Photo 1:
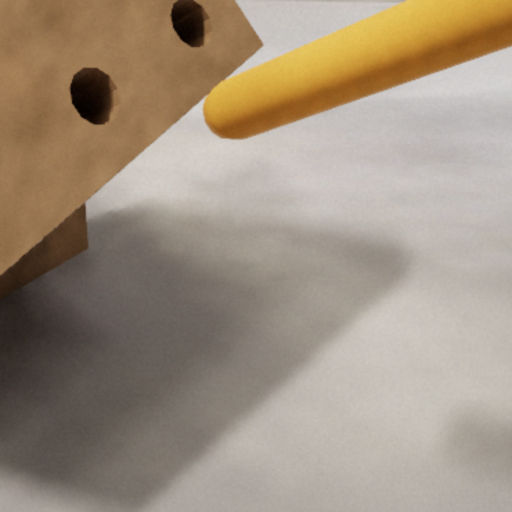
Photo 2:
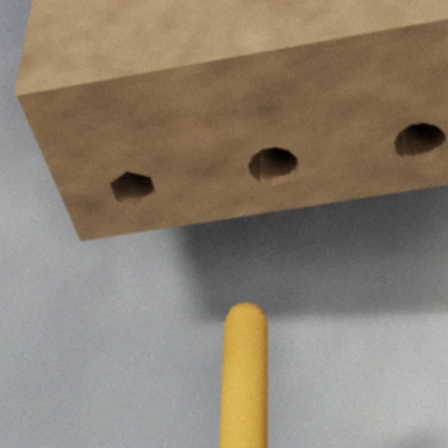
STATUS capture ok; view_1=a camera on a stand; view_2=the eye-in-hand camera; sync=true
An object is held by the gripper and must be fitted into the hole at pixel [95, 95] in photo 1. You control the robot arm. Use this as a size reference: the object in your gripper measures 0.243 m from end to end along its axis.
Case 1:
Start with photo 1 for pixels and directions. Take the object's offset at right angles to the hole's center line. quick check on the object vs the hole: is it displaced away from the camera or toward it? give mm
toward the camera, 5 mm
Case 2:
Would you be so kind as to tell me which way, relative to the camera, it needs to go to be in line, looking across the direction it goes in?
Away from the camera
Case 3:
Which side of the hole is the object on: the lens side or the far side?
the lens side
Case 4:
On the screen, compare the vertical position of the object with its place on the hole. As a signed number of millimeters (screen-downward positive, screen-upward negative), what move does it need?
-8 mm
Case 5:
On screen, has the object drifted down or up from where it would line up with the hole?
Down
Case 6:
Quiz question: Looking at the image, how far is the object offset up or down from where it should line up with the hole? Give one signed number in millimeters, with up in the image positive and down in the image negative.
-8 mm
